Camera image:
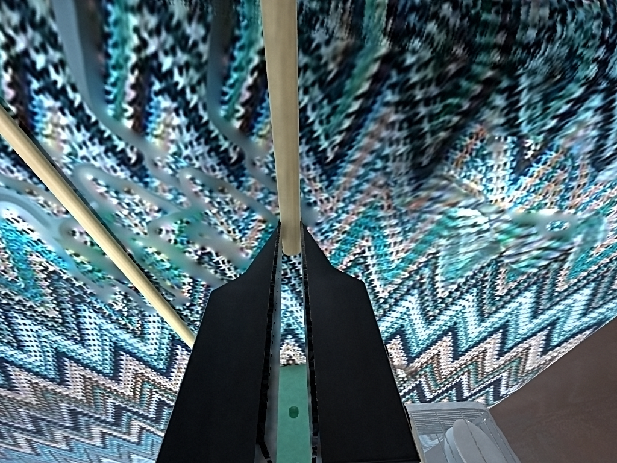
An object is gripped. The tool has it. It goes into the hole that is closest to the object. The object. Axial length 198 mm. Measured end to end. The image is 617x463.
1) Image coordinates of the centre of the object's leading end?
[292, 250]

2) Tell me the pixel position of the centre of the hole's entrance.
[293, 411]

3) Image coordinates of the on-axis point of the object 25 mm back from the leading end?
[288, 189]

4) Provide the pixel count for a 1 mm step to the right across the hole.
1.4

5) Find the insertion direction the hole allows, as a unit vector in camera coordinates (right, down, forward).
[-0.01, 0.82, 0.57]

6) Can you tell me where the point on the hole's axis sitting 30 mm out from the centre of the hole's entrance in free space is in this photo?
[292, 393]

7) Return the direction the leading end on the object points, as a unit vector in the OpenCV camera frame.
[-0.01, 0.74, 0.67]

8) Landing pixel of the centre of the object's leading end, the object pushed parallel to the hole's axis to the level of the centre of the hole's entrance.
[298, 422]

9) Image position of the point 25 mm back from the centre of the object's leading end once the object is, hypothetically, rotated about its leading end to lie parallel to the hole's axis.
[289, 184]

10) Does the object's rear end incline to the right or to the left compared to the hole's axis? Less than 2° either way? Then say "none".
none

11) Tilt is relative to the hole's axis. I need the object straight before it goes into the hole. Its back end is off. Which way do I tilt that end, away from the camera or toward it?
Away from the camera.

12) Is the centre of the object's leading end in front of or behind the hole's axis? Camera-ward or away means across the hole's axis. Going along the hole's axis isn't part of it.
in front

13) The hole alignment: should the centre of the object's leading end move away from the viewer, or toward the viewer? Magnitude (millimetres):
6.6 mm away

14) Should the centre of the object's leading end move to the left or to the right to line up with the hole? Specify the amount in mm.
3.2 mm left

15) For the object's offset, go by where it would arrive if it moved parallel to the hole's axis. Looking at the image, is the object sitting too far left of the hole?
No
